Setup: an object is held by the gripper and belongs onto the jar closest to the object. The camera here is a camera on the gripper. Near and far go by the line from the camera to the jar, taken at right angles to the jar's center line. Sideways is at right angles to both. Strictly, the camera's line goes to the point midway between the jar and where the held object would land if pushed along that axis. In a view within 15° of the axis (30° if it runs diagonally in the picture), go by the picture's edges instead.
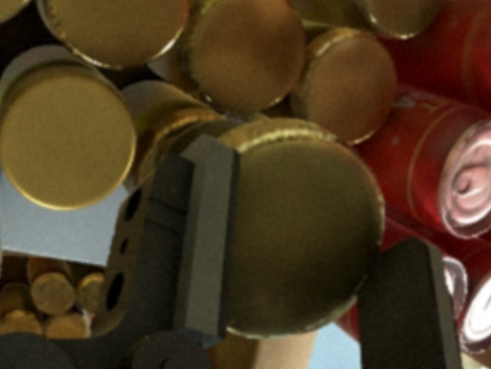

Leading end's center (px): (271, 226)
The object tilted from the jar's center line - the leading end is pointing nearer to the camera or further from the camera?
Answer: Further
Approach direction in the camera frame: [-0.51, -0.19, 0.84]
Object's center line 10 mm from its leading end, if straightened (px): (293, 244)
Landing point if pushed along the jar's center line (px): (257, 214)
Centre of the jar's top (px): (317, 268)
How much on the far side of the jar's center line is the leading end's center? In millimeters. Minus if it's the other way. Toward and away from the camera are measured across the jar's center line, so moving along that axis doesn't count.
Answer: -27
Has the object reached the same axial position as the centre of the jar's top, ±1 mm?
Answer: No
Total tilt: 6°
